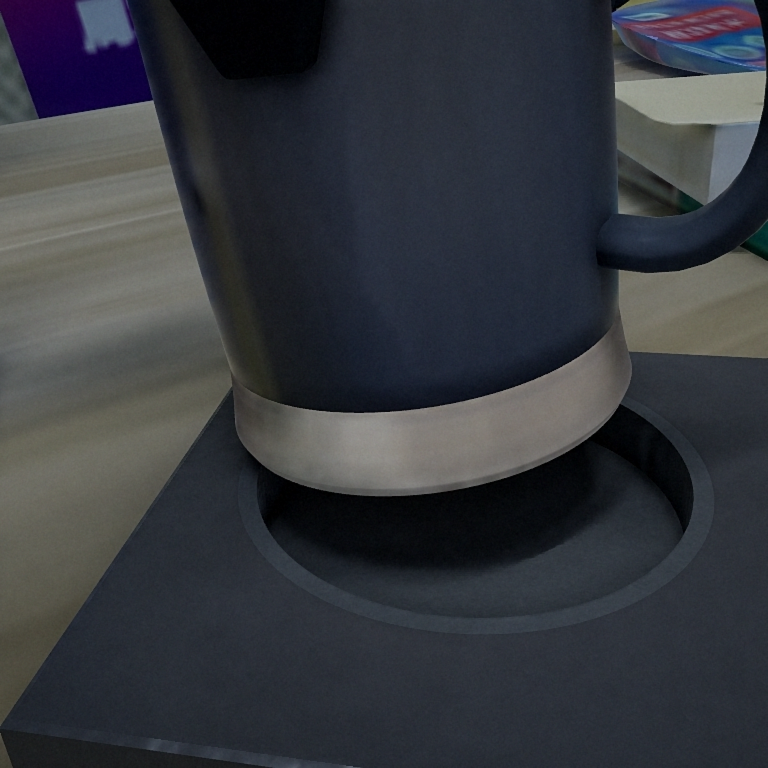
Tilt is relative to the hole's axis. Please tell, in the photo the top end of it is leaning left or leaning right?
left
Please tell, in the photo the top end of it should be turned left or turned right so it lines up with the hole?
right
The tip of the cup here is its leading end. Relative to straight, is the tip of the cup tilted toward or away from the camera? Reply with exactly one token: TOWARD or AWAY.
TOWARD
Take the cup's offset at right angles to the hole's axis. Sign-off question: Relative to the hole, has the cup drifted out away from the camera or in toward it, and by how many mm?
Out away from the camera, 18.7 mm
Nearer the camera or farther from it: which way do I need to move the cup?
Nearer the camera.
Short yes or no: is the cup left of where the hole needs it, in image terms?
Yes
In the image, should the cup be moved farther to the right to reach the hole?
Yes
